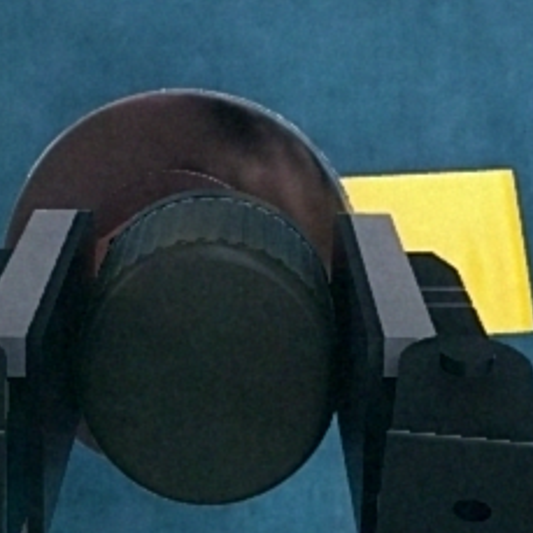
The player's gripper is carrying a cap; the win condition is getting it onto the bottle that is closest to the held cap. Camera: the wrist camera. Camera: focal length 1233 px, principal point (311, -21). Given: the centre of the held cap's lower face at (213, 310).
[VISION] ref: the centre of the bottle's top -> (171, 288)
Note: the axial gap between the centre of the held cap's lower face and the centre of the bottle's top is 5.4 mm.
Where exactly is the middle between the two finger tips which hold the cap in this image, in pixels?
(211, 307)
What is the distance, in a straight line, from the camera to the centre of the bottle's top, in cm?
16.3 cm
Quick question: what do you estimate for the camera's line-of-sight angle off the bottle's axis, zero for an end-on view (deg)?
3°
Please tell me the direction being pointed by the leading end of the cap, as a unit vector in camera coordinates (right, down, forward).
[-0.05, -0.11, 0.99]
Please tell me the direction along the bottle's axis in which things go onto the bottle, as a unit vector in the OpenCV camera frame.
[-0.08, 0.20, 0.98]
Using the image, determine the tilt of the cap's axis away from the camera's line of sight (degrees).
21°
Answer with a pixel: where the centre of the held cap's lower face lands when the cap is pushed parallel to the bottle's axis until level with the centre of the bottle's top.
(213, 307)
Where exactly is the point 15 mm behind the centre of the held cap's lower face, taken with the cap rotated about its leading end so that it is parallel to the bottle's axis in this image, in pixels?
(213, 319)
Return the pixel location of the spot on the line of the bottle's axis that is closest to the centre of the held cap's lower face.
(170, 291)
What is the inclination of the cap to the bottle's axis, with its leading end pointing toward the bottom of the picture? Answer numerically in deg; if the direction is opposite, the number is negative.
-17
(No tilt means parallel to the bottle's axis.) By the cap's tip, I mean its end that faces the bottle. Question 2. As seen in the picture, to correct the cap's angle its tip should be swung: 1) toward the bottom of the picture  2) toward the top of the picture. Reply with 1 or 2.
1
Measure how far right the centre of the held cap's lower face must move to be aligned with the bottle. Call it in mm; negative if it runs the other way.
-5
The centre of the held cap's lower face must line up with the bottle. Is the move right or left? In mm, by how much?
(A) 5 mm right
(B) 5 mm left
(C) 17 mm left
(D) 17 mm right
B
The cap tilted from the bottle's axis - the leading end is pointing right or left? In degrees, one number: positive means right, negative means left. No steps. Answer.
+1
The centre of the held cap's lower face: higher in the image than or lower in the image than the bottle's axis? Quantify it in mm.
lower, 2 mm
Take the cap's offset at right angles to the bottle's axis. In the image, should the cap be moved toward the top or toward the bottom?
Top
